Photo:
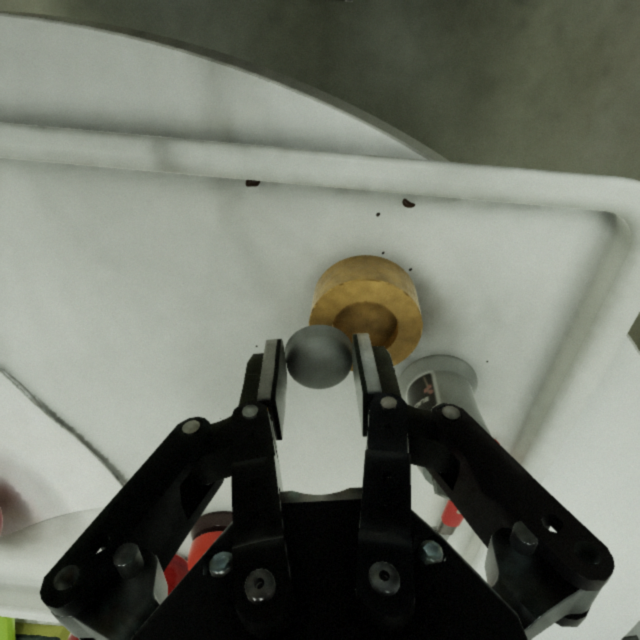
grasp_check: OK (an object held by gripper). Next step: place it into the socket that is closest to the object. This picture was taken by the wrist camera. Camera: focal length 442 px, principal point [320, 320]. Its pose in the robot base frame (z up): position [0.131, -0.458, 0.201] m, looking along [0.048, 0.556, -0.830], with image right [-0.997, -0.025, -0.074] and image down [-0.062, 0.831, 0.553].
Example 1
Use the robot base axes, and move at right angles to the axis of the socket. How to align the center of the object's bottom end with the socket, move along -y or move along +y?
-y

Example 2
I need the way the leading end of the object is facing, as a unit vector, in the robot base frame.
[0.10, 0.01, -0.99]

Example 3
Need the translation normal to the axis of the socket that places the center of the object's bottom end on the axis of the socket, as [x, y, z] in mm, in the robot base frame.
[-20.2, -0.9, 0.0]

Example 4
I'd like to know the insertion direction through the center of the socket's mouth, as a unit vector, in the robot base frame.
[0.00, 0.00, -1.00]

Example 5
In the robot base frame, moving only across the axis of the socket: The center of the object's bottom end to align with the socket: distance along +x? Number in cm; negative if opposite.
-2.02

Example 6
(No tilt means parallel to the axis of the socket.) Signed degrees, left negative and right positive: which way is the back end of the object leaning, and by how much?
+6°

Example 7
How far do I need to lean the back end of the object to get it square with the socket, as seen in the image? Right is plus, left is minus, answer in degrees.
-6°

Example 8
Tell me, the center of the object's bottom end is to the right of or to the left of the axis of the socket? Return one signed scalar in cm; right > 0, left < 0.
-2.02

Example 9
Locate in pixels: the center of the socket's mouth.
[365, 329]

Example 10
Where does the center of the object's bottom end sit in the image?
[319, 352]

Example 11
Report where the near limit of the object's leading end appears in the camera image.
[319, 324]

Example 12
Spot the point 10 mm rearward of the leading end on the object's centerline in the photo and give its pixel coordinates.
[319, 367]

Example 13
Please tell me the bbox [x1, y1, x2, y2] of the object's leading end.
[284, 324, 353, 378]

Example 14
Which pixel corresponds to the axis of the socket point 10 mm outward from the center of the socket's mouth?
[365, 342]

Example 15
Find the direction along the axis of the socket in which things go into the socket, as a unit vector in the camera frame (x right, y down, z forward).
[0.07, -0.55, 0.83]

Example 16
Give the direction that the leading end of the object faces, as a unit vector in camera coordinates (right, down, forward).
[-0.03, -0.55, 0.84]

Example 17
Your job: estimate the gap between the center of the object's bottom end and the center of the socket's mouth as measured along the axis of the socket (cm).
1.87

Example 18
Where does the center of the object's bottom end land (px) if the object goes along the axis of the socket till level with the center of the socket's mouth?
[322, 328]
